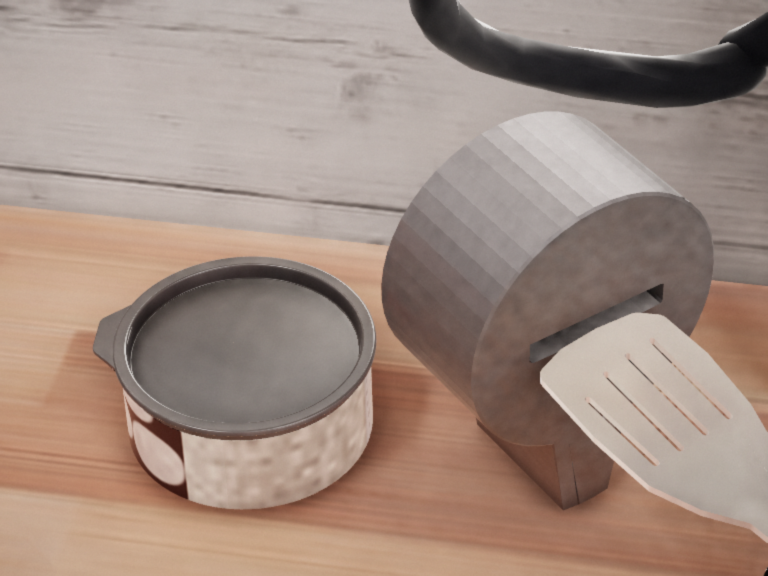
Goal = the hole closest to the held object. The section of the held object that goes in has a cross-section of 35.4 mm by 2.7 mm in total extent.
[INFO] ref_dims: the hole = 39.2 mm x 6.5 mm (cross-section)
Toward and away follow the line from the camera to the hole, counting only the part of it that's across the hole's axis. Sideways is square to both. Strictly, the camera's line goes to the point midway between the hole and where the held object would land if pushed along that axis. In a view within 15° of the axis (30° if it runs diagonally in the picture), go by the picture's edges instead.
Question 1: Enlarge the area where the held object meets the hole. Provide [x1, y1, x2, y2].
[378, 186, 768, 576]
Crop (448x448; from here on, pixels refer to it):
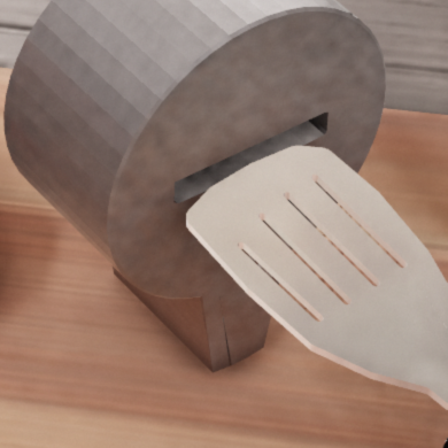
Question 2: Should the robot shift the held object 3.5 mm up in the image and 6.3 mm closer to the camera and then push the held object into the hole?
No. That move goes the wrong way. Swing the held object's tail end 3 degrees closer to the camera, pivoting on its leading end. Turn it 6 degrees clockwise, as seen from its tail end. Move the held object 3.5 mm up in the image and 6.3 mm farther from the camera. Then guide it straight in.
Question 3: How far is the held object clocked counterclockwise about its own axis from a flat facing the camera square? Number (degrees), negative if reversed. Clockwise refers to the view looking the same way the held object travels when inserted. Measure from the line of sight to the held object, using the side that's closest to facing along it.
-28
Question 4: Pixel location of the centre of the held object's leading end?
(241, 171)
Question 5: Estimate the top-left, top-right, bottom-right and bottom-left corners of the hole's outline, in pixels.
(174, 182), (328, 110), (326, 134), (173, 206)
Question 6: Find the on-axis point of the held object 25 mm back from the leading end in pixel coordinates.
(318, 247)
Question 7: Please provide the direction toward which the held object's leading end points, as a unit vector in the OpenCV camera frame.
[-0.55, -0.58, 0.60]
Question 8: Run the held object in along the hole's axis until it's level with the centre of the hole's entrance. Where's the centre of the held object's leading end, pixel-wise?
(226, 158)
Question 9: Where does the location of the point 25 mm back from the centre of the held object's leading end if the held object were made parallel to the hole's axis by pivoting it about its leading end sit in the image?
(318, 242)
